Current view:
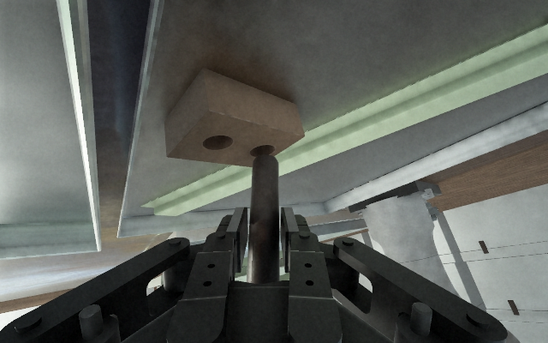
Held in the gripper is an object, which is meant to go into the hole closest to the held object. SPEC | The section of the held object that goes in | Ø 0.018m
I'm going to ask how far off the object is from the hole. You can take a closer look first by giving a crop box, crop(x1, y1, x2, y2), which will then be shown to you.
crop(190, 60, 360, 230)
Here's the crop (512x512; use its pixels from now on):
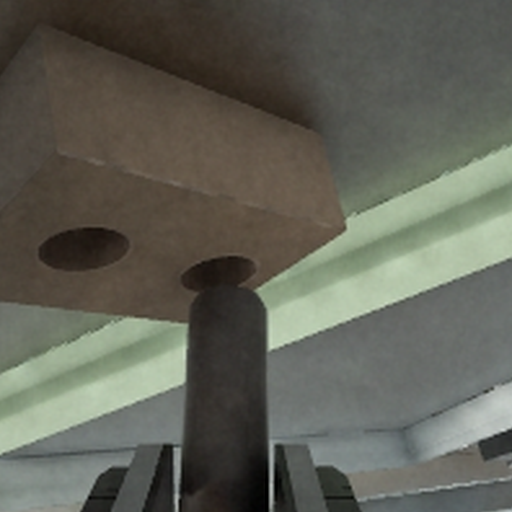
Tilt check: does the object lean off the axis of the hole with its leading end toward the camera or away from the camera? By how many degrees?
away, 4°
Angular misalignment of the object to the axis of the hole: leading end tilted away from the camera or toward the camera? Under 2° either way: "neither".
away
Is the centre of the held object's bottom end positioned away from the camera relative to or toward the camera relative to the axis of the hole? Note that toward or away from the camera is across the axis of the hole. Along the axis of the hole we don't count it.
toward
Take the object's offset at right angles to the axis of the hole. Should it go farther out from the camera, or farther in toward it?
Farther out from the camera, 9 mm.
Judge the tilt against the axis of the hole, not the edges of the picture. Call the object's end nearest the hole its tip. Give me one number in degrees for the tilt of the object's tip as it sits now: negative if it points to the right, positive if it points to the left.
-12°
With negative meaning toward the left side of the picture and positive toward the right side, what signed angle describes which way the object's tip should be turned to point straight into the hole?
-12°
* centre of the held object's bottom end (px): [228, 300]
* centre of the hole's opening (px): [218, 274]
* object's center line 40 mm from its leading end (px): [224, 475]
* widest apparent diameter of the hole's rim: 78 px
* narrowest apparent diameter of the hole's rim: 32 px
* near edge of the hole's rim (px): [215, 257]
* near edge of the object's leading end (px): [225, 283]
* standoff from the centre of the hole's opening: 11 mm
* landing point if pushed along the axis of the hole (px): [219, 258]
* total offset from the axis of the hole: 9 mm
